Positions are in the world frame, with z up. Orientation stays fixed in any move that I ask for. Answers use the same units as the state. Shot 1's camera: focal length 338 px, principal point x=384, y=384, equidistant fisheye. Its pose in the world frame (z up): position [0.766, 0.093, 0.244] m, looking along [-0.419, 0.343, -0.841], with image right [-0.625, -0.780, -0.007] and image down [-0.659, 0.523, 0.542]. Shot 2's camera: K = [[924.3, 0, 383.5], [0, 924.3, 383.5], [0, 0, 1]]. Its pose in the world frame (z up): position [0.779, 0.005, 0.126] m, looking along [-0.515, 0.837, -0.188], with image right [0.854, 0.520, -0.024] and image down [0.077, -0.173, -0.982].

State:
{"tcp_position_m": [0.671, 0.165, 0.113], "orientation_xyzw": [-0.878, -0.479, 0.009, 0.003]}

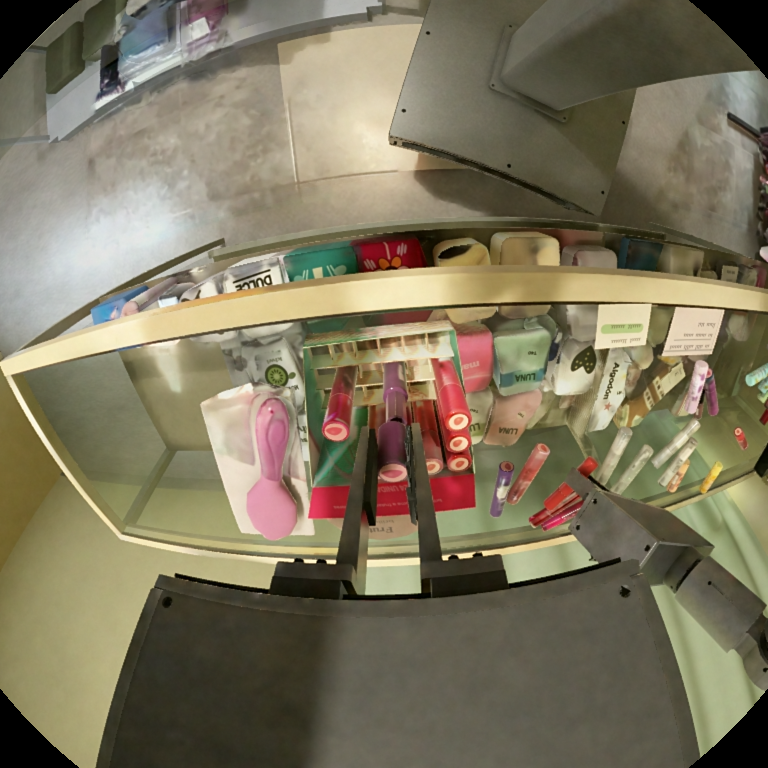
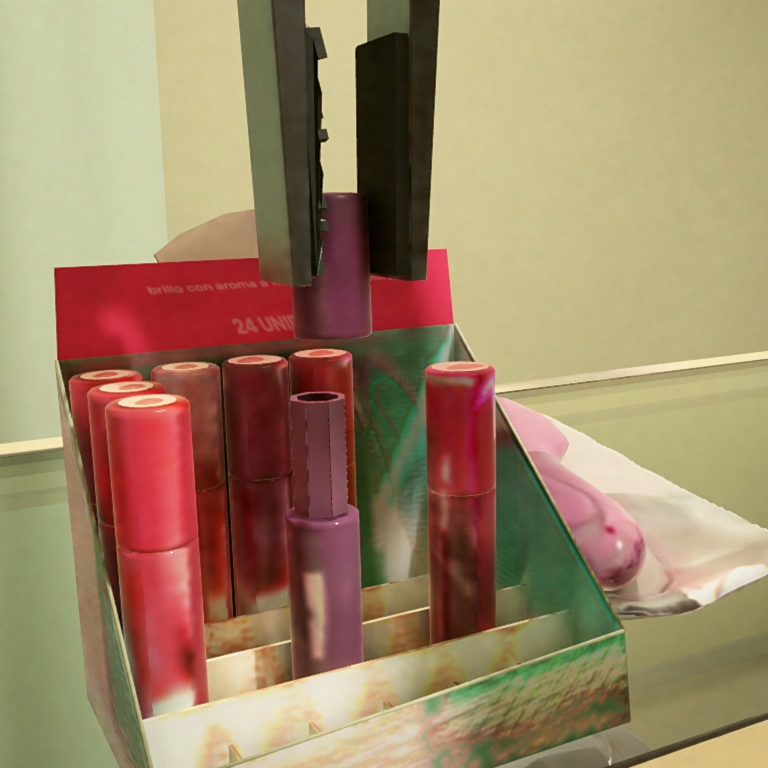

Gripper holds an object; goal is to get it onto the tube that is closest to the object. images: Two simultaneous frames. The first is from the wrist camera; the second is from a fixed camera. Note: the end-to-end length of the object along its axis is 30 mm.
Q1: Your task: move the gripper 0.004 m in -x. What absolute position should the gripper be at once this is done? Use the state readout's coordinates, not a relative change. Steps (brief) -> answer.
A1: Now at [0.671, 0.165, 0.113]
Move by [-0.004, 0.000, 0.000]
x: 0.671 - 0.004 = 0.667
y: 0.165 + 0.000 = 0.165
z: 0.113 + 0.000 = 0.113
=> [0.667, 0.165, 0.113]
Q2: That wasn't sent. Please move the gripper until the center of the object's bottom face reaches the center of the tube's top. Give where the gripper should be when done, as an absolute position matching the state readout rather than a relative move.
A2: [0.665, 0.167, 0.099]
